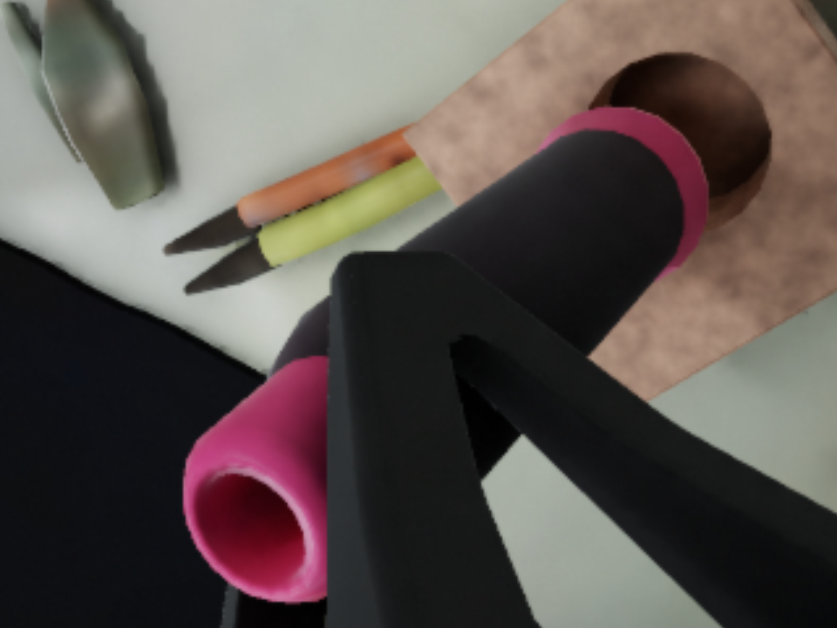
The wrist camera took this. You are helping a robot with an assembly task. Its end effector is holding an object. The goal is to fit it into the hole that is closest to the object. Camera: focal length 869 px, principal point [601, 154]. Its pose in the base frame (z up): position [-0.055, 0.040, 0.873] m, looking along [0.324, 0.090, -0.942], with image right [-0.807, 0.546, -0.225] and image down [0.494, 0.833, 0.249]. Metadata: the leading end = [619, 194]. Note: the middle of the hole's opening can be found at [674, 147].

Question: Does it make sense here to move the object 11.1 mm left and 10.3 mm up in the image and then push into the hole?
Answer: No. That move goes the wrong way. Swing the object's rear end 6° right, pivoting on its leading end. Move the object 11.1 mm right and 10.3 mm up in the image. Then slide it straight in.

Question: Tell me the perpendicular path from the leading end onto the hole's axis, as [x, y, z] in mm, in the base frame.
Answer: [-15.0, -2.3, 0.0]

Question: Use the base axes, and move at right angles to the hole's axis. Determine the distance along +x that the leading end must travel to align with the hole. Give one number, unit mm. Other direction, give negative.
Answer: -15.0

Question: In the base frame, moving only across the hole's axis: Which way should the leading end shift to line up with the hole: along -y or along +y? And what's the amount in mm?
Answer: 2.3 mm -y

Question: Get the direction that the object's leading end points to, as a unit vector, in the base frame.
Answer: [-0.09, 0.06, -0.99]
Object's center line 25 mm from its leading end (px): [578, 231]
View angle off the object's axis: 25°
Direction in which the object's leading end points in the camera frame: [0.33, -0.24, 0.91]
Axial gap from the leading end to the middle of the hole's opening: 3.9 mm
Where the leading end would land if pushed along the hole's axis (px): [623, 189]
